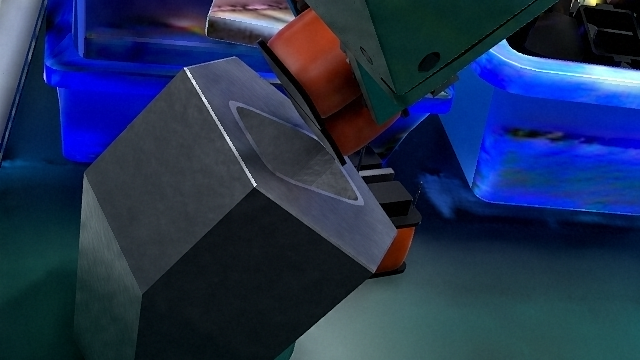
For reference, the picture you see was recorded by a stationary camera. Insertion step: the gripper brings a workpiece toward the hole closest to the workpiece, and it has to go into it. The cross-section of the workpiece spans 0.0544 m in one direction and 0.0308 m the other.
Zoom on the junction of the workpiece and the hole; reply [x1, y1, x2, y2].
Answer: [110, 0, 400, 290]
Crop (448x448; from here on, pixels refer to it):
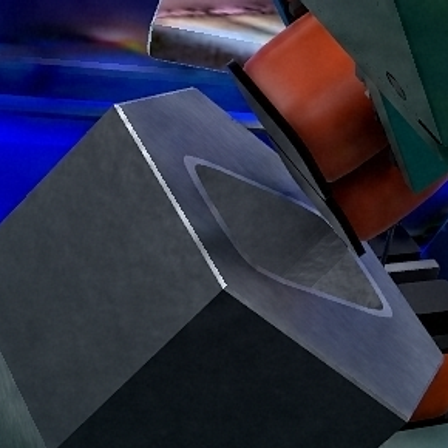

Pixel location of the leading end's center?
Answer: [295, 166]

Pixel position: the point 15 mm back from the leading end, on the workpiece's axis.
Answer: [350, 124]

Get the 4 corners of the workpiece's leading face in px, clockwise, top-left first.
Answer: [219, 56], [295, 147], [363, 265], [294, 181]

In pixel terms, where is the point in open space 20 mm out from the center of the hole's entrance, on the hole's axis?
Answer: [358, 178]

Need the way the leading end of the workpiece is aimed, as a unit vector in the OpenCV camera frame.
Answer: [-0.80, 0.60, -0.04]

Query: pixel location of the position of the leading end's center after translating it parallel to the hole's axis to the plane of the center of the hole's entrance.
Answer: [255, 204]

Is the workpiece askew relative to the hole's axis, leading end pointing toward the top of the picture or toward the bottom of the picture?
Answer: up

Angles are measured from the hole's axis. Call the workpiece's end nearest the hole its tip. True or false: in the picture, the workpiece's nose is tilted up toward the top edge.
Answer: True

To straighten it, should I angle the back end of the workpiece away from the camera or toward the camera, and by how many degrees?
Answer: Toward the camera, 20 degrees

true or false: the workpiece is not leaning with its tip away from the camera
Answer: true

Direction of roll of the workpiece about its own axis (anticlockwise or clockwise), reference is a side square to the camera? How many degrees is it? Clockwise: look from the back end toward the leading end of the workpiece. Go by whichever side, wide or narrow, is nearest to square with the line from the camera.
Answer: clockwise, 34 degrees

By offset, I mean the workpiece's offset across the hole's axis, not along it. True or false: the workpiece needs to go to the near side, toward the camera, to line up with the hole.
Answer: False

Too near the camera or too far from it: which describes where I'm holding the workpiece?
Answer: Too near the camera.

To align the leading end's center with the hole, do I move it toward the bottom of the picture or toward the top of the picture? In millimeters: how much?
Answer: down, 11.2 mm

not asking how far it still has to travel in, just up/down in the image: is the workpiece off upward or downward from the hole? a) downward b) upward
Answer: b

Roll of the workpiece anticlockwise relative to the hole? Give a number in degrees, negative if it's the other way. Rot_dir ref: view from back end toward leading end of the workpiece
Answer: 0

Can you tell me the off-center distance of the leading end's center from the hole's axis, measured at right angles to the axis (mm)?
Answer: 11.5 mm

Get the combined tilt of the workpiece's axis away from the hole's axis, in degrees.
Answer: 21 degrees
